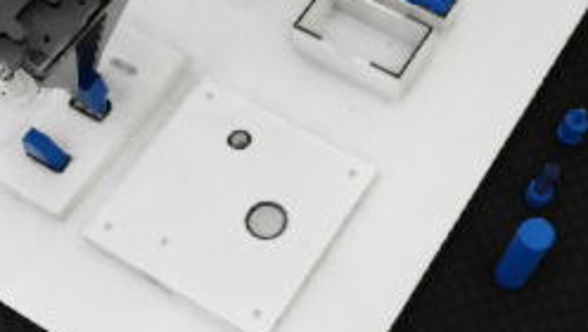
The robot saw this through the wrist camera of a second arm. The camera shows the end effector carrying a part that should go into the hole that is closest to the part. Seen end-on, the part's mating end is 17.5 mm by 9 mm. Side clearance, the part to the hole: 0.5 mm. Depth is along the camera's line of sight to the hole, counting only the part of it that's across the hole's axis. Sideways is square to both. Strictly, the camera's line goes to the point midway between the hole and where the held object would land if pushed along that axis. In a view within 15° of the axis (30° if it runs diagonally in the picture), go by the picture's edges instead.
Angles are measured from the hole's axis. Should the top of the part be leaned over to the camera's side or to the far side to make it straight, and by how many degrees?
To the far side, 5.8 degrees.

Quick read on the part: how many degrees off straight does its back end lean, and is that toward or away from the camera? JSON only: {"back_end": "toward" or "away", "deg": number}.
{"back_end": "toward", "deg": 5.8}
